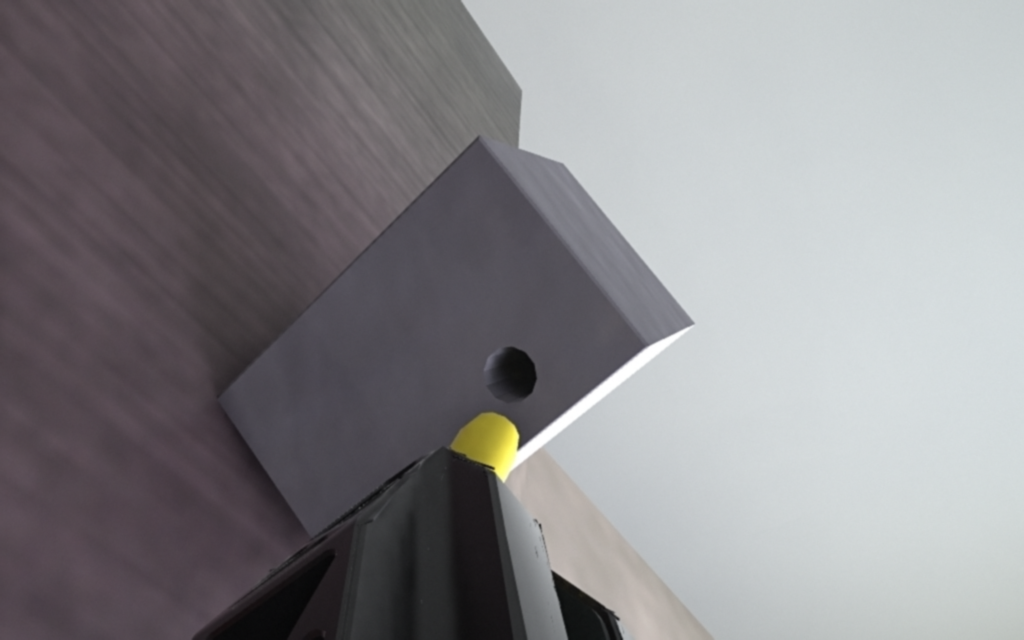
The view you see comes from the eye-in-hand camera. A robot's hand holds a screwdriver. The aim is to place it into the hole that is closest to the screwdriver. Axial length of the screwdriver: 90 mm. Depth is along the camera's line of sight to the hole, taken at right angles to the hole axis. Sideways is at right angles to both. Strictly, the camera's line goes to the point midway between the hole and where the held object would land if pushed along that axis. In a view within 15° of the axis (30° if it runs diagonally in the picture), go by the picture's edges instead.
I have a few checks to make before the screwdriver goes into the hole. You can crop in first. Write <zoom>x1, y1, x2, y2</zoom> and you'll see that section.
<zoom>420, 300, 650, 530</zoom>
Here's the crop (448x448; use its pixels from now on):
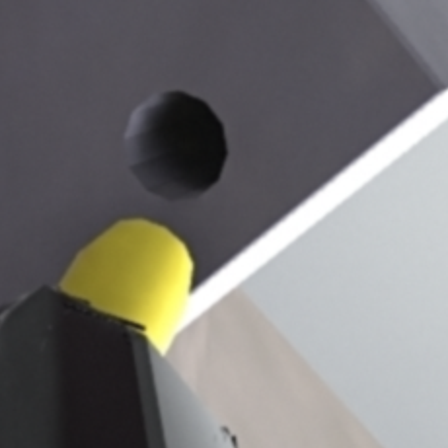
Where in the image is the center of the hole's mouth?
(175, 145)
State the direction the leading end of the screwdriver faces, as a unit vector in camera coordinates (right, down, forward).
[0.36, -0.54, 0.76]
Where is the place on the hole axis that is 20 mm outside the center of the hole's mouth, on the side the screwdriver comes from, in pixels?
(73, 182)
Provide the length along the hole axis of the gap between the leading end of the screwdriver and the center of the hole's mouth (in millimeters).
20.9
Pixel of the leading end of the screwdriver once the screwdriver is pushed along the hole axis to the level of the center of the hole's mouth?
(244, 206)
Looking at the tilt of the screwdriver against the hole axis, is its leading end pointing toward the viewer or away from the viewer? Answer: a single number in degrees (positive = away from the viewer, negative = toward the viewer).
-16
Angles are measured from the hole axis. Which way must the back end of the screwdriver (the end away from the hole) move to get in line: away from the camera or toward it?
Toward it
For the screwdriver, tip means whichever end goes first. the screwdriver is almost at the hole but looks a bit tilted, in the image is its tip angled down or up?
its tip is angled up.
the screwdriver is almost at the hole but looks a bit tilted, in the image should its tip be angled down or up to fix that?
its tip should be angled down.
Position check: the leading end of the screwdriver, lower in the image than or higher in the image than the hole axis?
lower
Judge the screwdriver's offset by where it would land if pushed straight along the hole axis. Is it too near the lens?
Yes
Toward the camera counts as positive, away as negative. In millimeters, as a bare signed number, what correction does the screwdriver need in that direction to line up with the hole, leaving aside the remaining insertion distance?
-3.5
